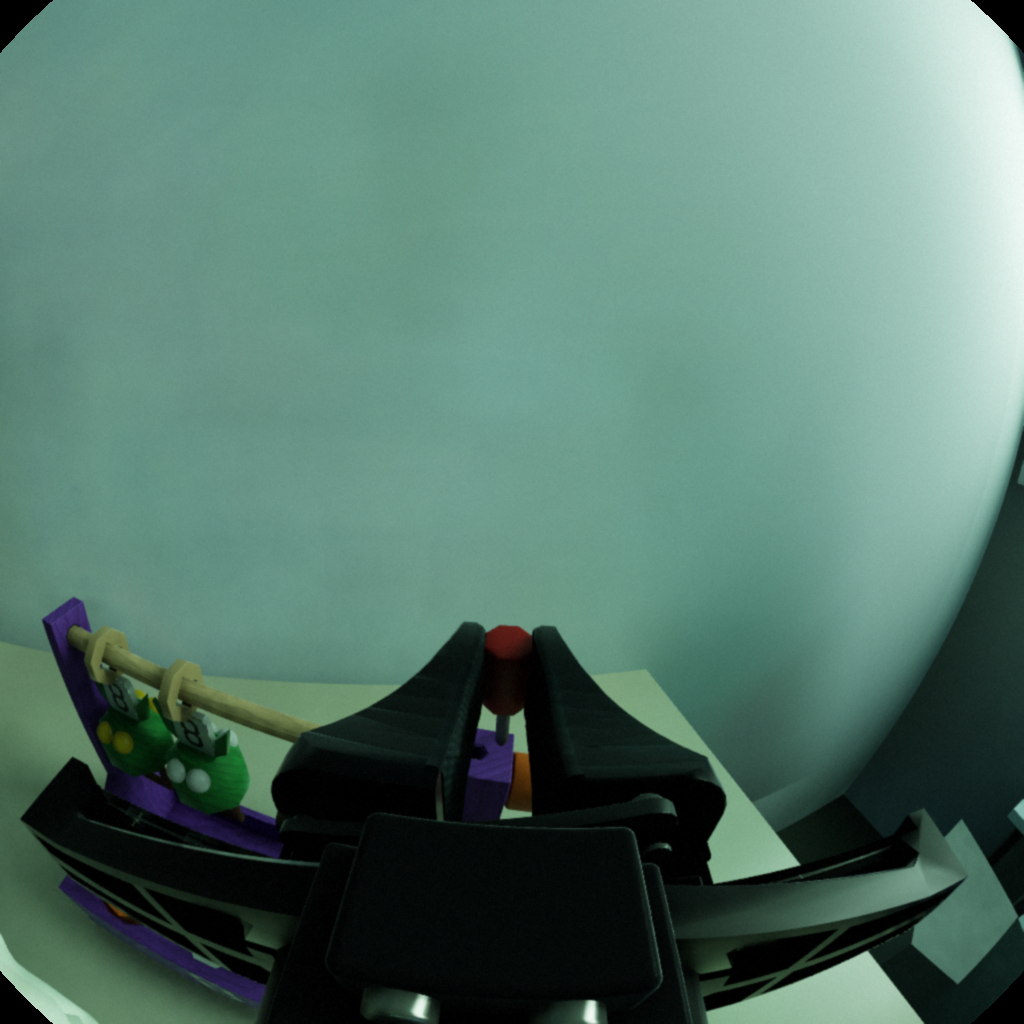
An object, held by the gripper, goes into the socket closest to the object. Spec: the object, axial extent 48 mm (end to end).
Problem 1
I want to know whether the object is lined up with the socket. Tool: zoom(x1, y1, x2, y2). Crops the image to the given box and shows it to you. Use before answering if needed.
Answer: zoom(440, 640, 580, 780)
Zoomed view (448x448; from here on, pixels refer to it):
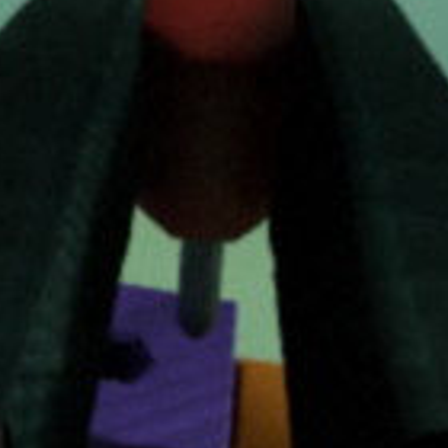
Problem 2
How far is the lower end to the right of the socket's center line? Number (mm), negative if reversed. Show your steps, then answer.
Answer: Lower end at [196, 332], socket at [114, 356]
Gap along the axis ≈ 3.5 mm
Pushed straight in, it lands at [190, 354]
Its miss has a component of 73.5 px to the right
Scale that way ≈ 9.96 px/mm
Offset = 73.5 / 9.96 = 7.4 mm
Answer: +7.4
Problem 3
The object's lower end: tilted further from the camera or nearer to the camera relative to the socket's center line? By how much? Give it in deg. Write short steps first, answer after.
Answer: If it were straight, the object would be seen about 43° from end-on
It's seen about 33° from end-on
Its top leans 43 - 33 = 10° nearer to the camera, so its lower end points further from the camera
Answer: 10° further
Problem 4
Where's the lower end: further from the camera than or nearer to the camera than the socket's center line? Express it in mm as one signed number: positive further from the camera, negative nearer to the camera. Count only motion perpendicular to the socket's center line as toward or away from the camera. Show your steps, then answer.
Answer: Lower end at [196, 332], socket at [114, 356]
Gap along the axis ≈ 3.5 mm
Pushed straight in, it lands at [190, 354]
Its miss has a component of 17.8 px further from the camera
Scale that way ≈ 7.13 px/mm
Offset = 17.8 / 7.13 = 2.5 mm
Answer: +2.5
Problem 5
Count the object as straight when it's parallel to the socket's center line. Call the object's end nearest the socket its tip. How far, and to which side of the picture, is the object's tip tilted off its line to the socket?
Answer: 6° to the right
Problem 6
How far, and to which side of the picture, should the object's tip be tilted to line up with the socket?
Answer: 6° to the left
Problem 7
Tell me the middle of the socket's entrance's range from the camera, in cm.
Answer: 15.8 cm
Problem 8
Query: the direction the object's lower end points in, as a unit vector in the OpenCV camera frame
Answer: [-0.05, 0.87, 0.49]
